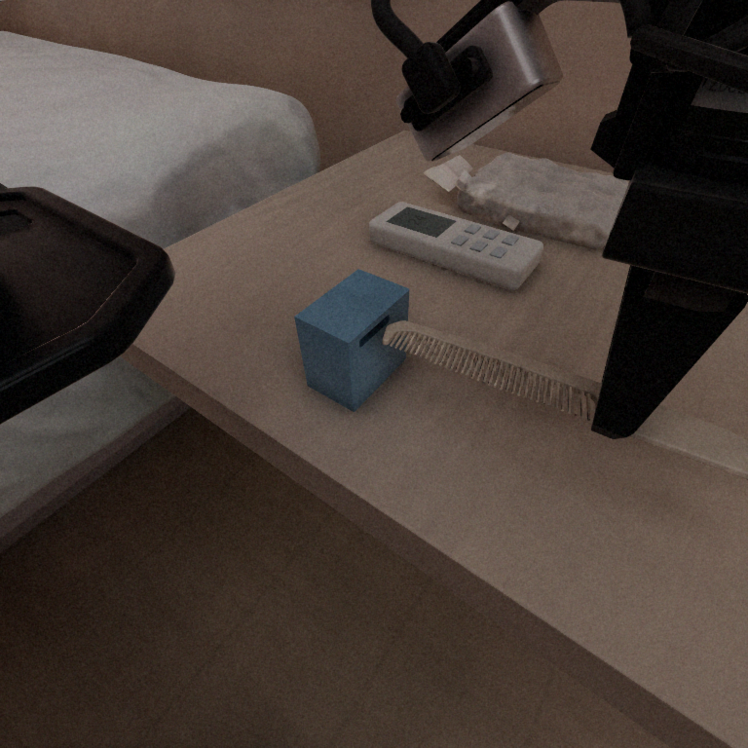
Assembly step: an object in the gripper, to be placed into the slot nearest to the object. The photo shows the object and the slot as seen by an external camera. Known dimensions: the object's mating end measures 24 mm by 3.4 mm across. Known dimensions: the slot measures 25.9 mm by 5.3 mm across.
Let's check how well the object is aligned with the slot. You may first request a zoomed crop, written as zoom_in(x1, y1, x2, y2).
zoom_in(290, 240, 550, 500)
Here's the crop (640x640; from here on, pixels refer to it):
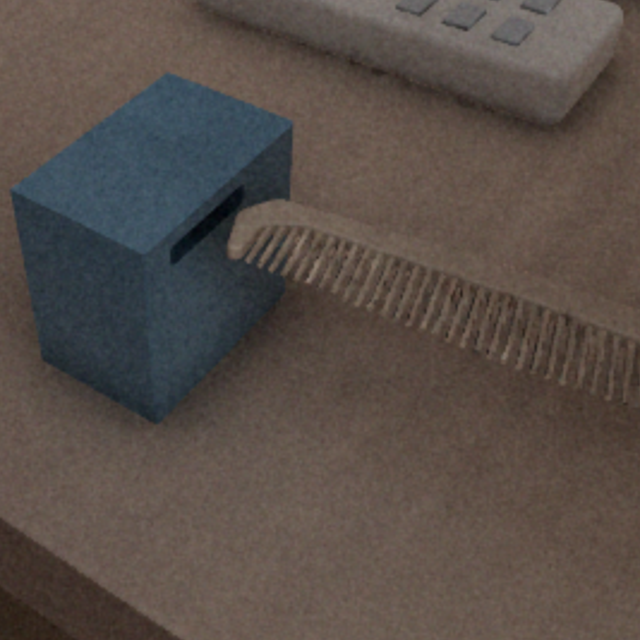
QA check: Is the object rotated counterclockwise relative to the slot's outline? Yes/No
No
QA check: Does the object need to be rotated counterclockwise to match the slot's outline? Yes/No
Yes
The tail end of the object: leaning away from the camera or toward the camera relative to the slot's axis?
away
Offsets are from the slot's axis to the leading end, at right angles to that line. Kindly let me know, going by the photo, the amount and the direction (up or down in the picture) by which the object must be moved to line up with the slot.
Down, 3.6 mm
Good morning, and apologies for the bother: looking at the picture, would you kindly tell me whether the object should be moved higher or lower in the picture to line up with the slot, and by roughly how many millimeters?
Lower, by 3.6 mm
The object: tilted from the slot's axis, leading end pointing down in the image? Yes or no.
yes
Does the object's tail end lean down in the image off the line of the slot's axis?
no
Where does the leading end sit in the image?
(236, 217)
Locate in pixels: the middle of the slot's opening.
(208, 224)
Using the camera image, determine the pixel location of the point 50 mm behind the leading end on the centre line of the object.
(470, 303)
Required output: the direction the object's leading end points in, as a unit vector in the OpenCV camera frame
[-0.87, -0.36, 0.35]
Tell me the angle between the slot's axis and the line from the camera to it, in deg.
63 deg
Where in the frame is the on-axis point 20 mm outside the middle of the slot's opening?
(289, 261)
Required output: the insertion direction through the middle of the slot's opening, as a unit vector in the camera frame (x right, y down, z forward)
[-0.81, -0.41, 0.42]
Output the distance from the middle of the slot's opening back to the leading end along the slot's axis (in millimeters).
5.8 mm
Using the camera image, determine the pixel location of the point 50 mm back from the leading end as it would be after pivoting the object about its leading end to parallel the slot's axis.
(459, 317)
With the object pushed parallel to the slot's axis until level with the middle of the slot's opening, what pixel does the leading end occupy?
(213, 207)
